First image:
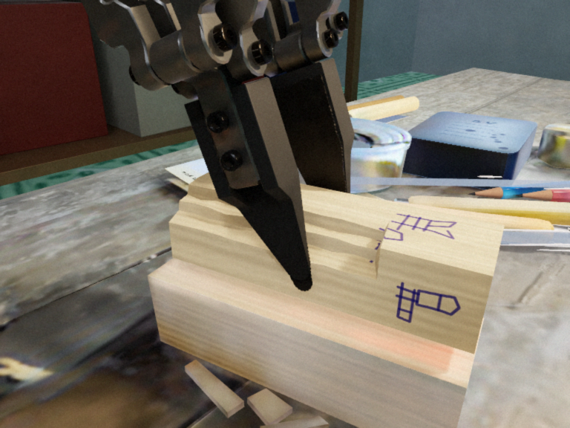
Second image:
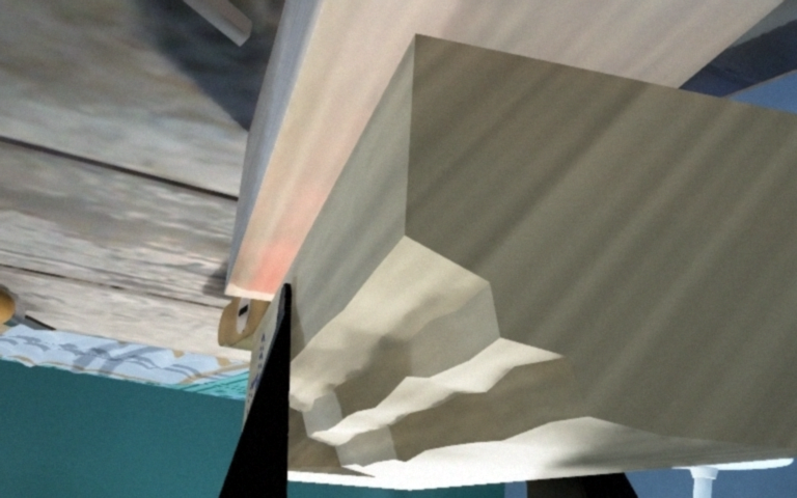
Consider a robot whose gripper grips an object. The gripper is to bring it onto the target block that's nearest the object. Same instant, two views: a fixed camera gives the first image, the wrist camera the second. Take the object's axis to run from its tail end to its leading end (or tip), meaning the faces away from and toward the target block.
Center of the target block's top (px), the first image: [304, 294]
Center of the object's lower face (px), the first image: [320, 274]
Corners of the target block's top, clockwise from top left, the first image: [146, 275], [202, 236], [485, 317], [468, 389]
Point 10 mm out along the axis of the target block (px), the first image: [304, 269]
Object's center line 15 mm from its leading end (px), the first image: [322, 234]
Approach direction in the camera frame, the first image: [0.00, 0.90, 0.44]
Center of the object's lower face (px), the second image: [417, 270]
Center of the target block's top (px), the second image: [392, 206]
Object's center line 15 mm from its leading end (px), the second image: [409, 391]
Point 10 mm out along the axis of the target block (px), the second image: [385, 285]
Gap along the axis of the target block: 6.3 mm
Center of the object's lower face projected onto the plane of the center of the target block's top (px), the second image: [420, 222]
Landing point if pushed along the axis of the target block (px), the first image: [320, 290]

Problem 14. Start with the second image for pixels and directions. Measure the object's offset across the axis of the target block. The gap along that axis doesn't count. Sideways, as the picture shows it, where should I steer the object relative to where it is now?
Further left

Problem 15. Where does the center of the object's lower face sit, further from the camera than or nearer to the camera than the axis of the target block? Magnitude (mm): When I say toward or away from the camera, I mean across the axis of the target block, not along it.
Further, 4.8 mm

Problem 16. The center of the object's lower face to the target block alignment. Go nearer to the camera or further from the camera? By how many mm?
Nearer, 4.8 mm

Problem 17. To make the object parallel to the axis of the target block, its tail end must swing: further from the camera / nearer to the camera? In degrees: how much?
0°

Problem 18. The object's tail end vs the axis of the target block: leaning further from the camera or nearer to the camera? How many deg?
0°

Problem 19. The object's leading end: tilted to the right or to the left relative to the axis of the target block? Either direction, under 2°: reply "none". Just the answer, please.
none

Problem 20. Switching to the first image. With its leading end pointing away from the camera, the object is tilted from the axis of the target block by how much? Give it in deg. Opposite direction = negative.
0
